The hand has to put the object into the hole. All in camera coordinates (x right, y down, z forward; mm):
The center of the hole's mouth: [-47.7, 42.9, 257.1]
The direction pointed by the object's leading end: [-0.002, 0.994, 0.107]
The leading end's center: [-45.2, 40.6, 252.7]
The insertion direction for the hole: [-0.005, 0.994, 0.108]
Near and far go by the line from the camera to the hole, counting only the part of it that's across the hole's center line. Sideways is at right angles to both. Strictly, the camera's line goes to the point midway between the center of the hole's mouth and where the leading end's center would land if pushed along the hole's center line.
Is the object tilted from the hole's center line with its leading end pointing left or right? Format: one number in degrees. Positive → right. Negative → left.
0.1
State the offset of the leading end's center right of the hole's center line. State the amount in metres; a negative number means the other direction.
0.0017
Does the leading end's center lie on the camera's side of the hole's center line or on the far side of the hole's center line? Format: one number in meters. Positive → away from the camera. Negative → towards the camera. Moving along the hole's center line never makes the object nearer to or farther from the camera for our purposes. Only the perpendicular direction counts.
-0.0044
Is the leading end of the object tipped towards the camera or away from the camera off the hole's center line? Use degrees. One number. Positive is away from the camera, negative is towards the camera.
-0.1
